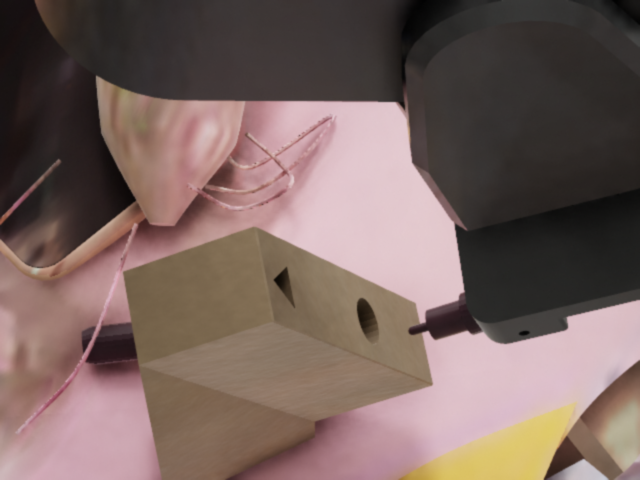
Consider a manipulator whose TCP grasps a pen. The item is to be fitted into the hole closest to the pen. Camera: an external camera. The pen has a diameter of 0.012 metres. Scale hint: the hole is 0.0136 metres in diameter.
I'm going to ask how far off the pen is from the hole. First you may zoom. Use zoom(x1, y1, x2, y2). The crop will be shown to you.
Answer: zoom(320, 260, 500, 440)
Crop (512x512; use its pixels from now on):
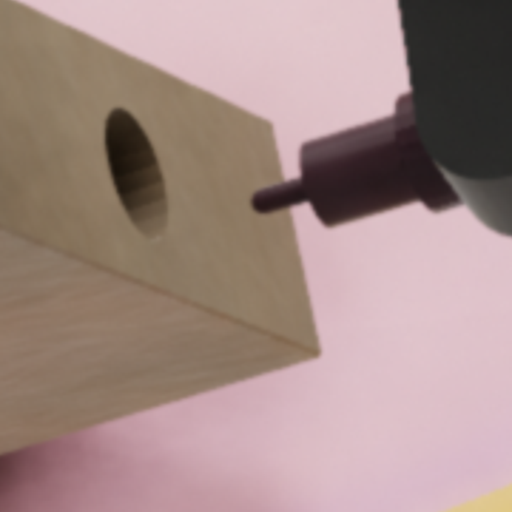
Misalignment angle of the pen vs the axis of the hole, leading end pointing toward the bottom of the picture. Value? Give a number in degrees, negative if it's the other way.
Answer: 0
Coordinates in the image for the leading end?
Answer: (252, 205)
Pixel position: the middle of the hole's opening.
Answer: (136, 174)
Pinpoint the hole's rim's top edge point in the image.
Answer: (115, 107)
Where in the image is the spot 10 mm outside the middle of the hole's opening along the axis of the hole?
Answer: (228, 144)
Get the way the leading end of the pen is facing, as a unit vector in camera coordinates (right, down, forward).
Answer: [-0.88, 0.29, 0.36]
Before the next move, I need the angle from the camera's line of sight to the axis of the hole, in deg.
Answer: 70°
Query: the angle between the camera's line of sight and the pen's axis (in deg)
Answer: 70°
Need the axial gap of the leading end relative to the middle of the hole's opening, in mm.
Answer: 10 mm
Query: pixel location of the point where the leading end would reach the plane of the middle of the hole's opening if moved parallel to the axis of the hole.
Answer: (155, 235)
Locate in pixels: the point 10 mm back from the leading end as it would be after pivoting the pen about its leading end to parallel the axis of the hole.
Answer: (345, 175)
